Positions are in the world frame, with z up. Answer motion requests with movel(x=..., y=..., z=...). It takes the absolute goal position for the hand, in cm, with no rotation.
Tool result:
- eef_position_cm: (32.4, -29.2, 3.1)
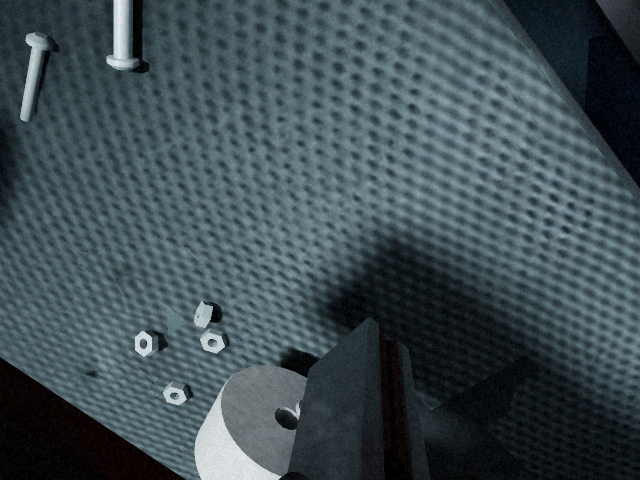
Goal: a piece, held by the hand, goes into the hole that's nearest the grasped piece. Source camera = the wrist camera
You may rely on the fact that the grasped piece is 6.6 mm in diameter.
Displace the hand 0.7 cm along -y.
movel(x=32.4, y=-29.9, z=3.1)
